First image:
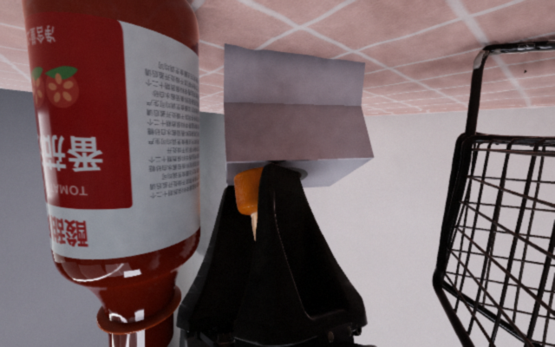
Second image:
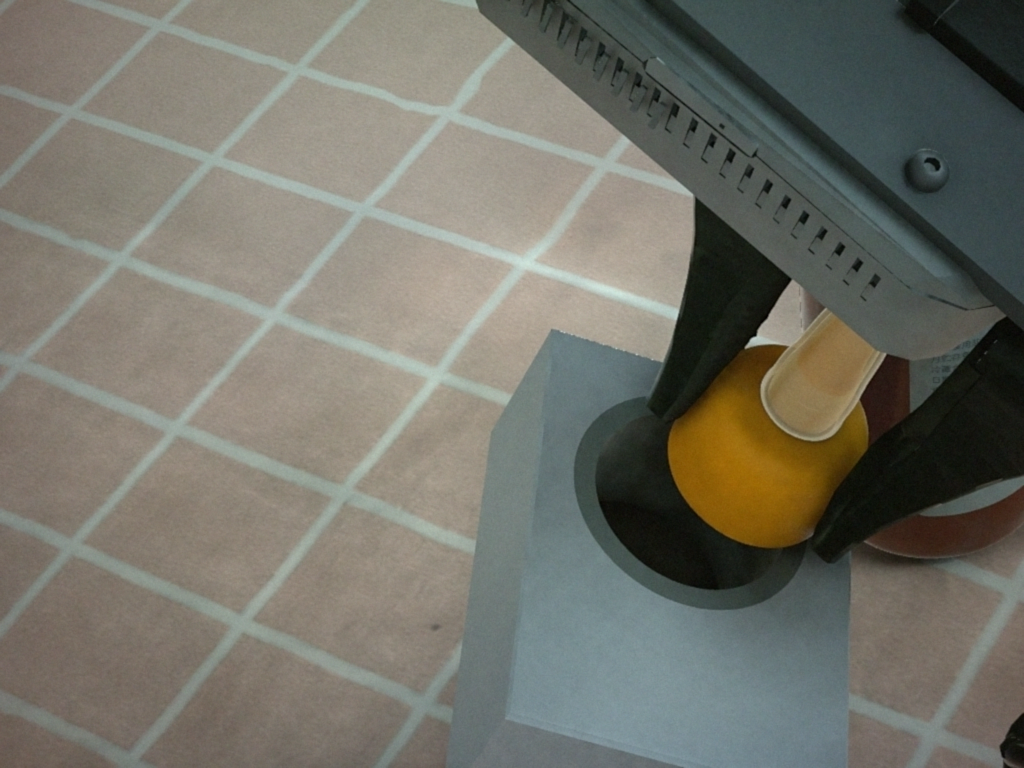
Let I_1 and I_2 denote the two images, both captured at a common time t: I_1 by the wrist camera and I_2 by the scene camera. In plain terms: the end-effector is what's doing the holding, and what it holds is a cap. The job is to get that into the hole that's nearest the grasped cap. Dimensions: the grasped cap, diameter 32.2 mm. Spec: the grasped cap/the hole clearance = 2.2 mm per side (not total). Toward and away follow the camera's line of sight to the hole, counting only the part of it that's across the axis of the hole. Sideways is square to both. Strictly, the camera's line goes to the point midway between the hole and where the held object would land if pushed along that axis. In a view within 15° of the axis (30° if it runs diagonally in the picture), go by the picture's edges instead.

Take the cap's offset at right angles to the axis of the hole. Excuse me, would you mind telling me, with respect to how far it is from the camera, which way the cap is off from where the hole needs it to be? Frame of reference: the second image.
Too far from the camera

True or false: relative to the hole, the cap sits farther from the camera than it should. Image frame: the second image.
True

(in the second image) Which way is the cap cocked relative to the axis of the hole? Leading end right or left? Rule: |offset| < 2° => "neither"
neither

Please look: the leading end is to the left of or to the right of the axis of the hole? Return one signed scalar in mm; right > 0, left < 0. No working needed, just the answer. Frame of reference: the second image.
5.1

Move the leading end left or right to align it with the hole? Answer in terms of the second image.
left
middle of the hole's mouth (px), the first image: (273,178)
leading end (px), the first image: (261,176)
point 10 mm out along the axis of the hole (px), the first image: (274,194)
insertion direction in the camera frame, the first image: [-0.11, -0.95, 0.30]
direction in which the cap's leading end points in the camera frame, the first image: [-0.13, -0.94, 0.31]
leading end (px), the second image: (749,471)
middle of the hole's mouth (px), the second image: (692,499)
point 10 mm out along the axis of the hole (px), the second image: (714,469)
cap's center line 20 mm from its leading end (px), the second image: (797,411)
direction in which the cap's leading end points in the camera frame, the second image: [-0.35, 0.55, 0.76]
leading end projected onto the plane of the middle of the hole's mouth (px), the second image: (746,474)
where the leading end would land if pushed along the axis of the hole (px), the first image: (261,174)

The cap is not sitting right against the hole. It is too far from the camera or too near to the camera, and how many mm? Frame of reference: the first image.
Too near to the camera, by 11.7 mm.
